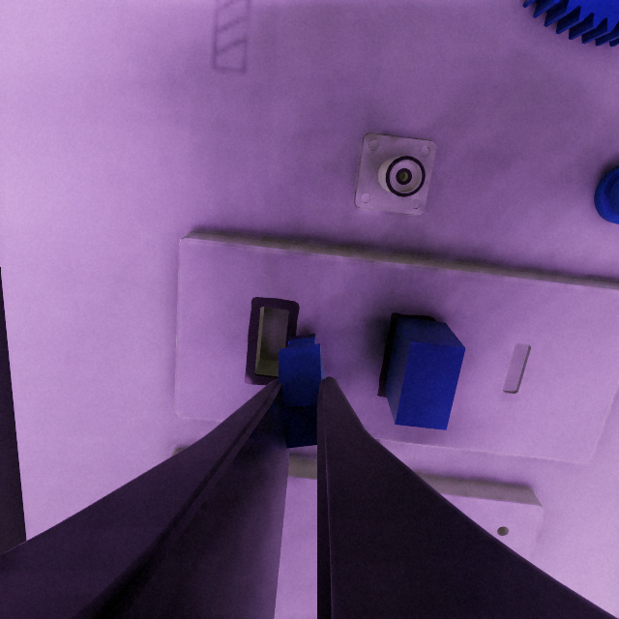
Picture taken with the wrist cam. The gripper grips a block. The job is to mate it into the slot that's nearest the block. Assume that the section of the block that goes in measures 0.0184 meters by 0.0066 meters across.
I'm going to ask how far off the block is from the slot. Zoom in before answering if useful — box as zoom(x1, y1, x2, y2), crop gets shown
zoom(190, 240, 370, 420)
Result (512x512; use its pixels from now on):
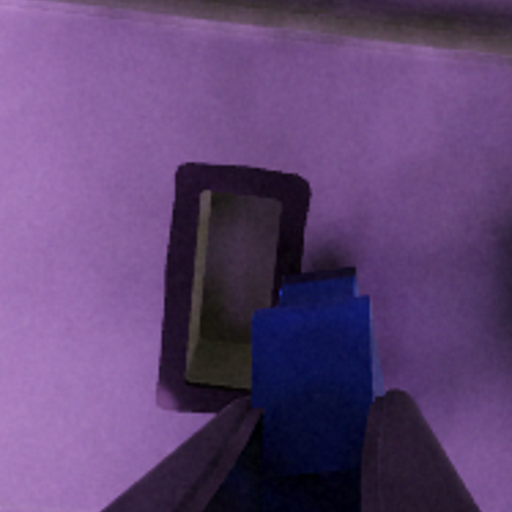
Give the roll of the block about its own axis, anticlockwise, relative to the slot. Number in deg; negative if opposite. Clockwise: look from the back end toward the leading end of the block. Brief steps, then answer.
Across its leading end, its midline runs from (299, 367) to (371, 358)
Matched to the slot, that would run from (299, 359) to (371, 367)
So it's rolled about 16° anticlockwise
Answer: +16
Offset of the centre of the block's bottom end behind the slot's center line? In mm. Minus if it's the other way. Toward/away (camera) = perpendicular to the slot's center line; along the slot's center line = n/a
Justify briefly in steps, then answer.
Leading end at (335, 363), slot at (231, 294)
Gap along the axis ≈ 2.3 mm
Pushed straight in, it lands at (336, 352)
Its miss has a component of 39.5 px away from the viewer
Scale that way ≈ 10.03 px/mm
Offset = 39.5 / 10.03 = 3.9 mm
Answer: +3.9
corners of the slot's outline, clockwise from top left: (199, 188), (283, 198), (261, 395), (182, 385)
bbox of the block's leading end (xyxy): [282, 265, 385, 455]
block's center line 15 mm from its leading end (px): (329, 450)
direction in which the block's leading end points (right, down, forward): [0.03, -0.34, 0.94]
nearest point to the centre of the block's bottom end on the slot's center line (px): (228, 304)
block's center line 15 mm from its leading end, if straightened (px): (330, 444)
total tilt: 2°
